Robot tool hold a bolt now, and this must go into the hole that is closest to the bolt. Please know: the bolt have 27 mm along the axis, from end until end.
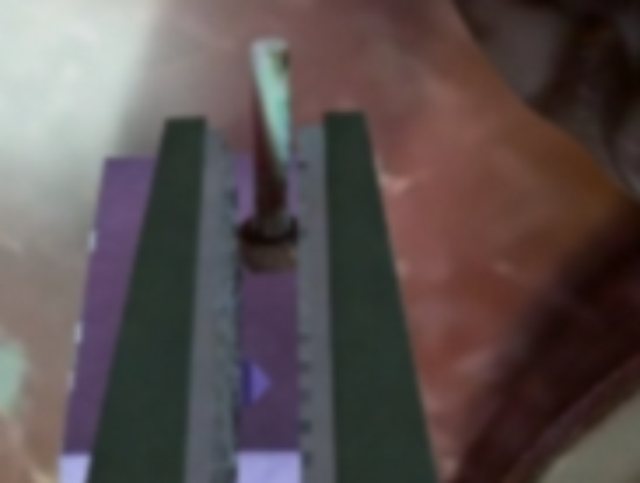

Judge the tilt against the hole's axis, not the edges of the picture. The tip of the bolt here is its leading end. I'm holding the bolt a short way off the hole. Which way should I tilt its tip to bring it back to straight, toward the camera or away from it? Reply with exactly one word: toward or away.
away

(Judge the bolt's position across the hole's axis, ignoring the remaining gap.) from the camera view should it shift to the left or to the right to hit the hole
to the left

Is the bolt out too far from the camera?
No
